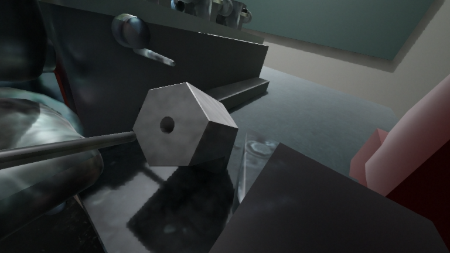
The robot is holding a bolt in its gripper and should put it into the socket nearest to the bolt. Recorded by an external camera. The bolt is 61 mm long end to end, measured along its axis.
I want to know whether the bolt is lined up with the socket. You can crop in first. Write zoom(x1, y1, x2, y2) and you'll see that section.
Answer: zoom(50, 80, 200, 230)
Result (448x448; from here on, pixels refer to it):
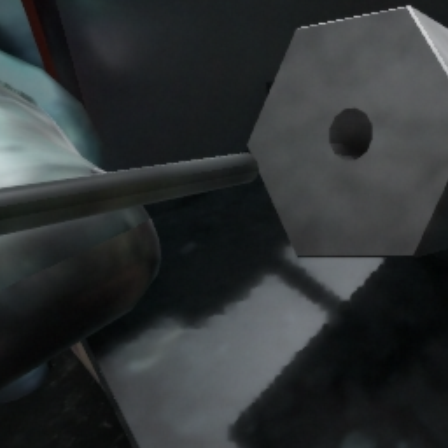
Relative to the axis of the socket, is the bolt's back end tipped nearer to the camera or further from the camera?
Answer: Nearer
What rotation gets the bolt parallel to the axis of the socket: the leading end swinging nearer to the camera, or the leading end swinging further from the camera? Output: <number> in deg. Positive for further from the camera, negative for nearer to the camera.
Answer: -4
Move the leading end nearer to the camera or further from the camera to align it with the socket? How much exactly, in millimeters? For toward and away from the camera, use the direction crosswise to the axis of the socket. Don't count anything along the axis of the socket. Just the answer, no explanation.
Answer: Nearer, 8 mm
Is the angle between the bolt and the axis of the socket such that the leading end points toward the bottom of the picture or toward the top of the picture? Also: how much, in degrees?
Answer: Up, 10°
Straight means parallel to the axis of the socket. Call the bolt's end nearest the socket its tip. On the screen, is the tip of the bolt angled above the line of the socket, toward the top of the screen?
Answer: Yes
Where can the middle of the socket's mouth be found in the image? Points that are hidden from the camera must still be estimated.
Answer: (350, 134)
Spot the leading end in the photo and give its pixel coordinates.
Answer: (249, 167)
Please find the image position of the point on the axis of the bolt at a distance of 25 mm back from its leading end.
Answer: (35, 205)
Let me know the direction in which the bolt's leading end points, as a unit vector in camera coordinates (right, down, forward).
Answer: [0.28, -0.09, 0.95]
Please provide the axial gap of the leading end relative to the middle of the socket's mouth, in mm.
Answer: 11 mm
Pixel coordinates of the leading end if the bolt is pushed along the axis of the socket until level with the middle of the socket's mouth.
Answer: (305, 168)
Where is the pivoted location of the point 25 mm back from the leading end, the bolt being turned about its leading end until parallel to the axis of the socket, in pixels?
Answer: (26, 160)
